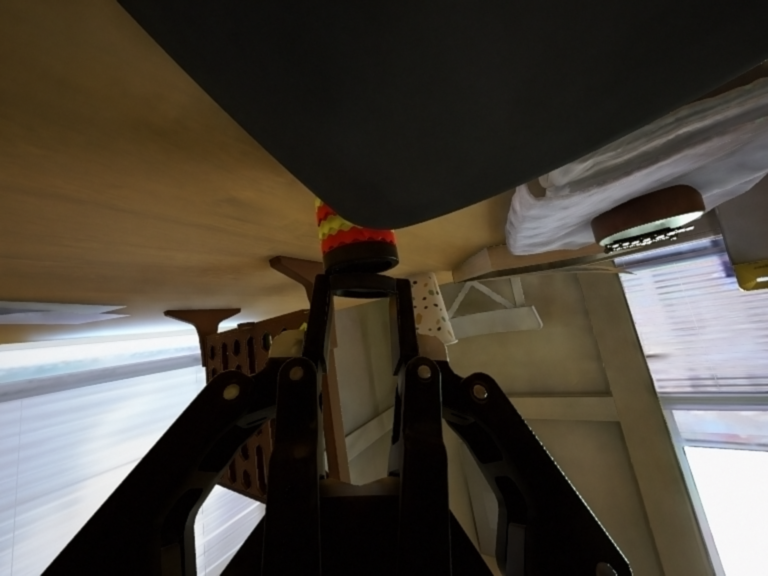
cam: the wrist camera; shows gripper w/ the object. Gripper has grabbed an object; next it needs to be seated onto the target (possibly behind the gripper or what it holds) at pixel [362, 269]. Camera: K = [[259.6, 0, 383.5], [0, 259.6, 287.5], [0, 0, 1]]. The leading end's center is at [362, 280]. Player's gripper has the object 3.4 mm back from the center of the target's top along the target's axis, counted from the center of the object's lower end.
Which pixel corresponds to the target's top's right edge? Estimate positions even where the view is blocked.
[399, 263]
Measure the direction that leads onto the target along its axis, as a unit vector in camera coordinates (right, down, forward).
[-0.16, -0.97, 0.16]
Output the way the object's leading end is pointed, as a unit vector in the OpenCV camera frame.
[0.02, -0.98, 0.17]
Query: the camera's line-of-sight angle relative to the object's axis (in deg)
78
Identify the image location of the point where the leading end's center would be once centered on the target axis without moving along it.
[363, 276]
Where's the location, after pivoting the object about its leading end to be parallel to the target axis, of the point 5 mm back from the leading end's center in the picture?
[364, 291]
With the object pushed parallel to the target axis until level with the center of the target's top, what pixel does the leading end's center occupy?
[361, 273]
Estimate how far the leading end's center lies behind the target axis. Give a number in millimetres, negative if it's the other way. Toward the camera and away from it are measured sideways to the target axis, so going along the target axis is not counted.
+7.4
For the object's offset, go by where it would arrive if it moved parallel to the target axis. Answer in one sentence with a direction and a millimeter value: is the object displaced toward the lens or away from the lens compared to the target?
It is displaced 7.4 mm away from the lens.
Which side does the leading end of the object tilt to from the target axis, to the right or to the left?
Right
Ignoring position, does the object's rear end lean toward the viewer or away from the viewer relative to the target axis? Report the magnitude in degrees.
0°
